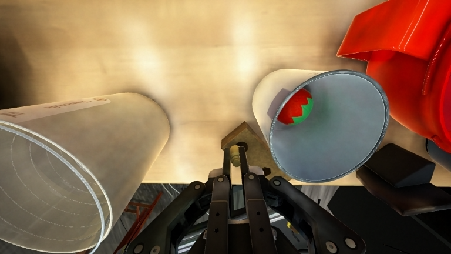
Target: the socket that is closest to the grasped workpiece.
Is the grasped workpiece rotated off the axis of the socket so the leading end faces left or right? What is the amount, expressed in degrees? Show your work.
Leading end at x=235, y=150
20 mm back along its center line: x=236, y=160
If it were straight, that would be at x=236, y=160
The difference has a component of 0.1 px left
At about 1.01 px/mm, that's 0.1 / 1.01 = 0.1 mm
Its tail end leans asin(0.1 / 20) = 0° that way
=> 0 degrees

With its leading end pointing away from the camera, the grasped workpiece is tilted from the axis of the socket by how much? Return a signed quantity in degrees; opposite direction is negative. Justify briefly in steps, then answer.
If it were straight, the grasped workpiece would be seen about 31° from end-on
It's seen about 29° from end-on
Its tail end leans 31 - 29 = 2° closer to the camera, so its leading end points farther from the camera
=> 2

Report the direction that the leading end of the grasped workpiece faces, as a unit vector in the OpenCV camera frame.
[0.03, -0.34, 0.94]

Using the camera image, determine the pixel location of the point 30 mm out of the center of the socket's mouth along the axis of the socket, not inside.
x=243, y=162

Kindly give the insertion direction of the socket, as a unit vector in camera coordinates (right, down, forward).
[0.02, -0.37, 0.93]

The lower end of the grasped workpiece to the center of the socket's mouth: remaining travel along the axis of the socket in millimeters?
8.2 mm

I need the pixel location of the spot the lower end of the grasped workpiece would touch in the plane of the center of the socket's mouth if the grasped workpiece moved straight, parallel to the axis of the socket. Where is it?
x=235, y=146
